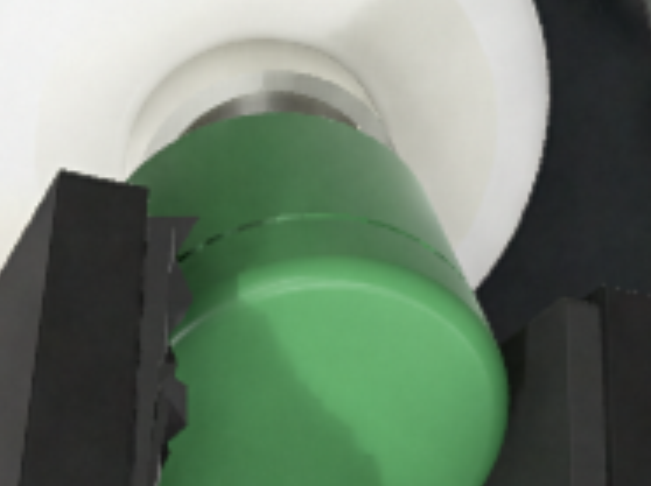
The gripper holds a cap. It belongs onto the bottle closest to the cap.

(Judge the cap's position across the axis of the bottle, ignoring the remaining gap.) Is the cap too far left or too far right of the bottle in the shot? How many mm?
Left, 2.5 mm
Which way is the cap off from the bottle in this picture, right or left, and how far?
Left, 2.5 mm
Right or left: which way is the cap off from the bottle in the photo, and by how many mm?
Left, 2.5 mm
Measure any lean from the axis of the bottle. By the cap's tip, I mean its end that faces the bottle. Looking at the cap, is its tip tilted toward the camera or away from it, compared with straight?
toward
